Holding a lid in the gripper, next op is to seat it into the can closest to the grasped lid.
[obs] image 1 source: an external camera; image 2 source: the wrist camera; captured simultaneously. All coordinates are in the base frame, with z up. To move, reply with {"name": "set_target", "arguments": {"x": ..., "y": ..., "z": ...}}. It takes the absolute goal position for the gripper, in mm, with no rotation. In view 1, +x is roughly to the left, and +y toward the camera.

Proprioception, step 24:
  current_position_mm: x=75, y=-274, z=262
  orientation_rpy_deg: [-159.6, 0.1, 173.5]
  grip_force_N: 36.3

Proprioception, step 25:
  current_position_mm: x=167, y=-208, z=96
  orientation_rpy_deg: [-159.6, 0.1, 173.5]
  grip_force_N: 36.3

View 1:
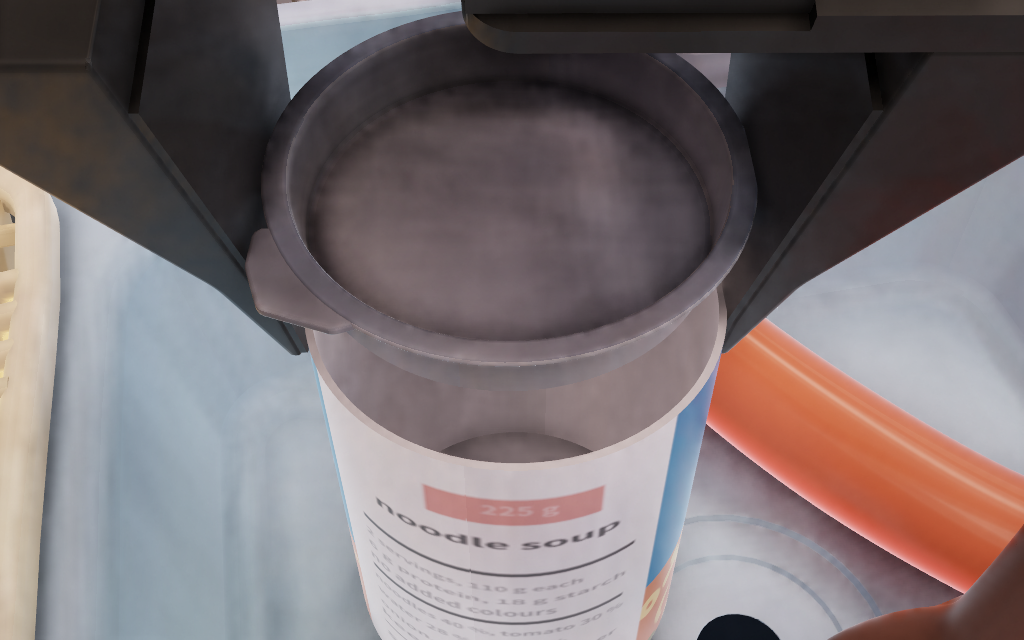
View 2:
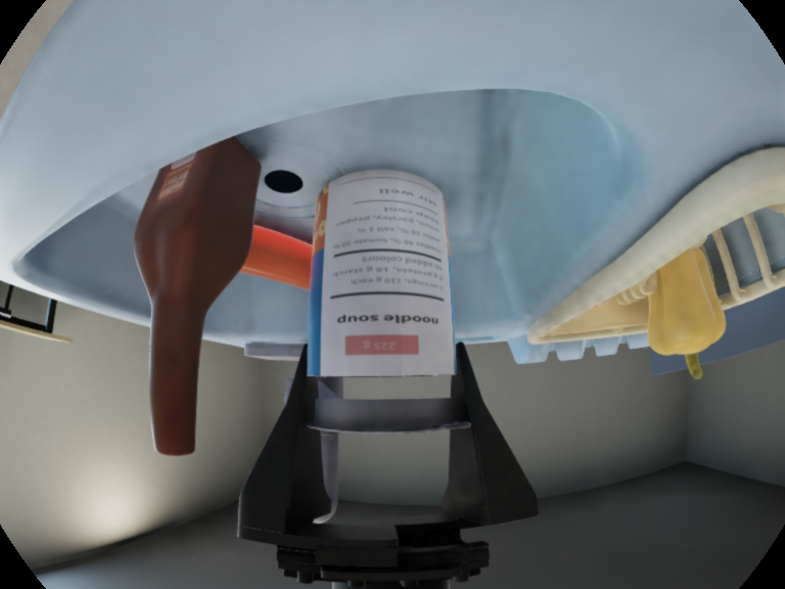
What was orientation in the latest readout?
[-159.6, 0.1, 173.5]
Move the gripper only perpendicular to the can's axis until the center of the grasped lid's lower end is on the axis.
{"name": "set_target", "arguments": {"x": 167, "y": -203, "z": 96}}
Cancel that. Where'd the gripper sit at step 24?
x=75, y=-274, z=262
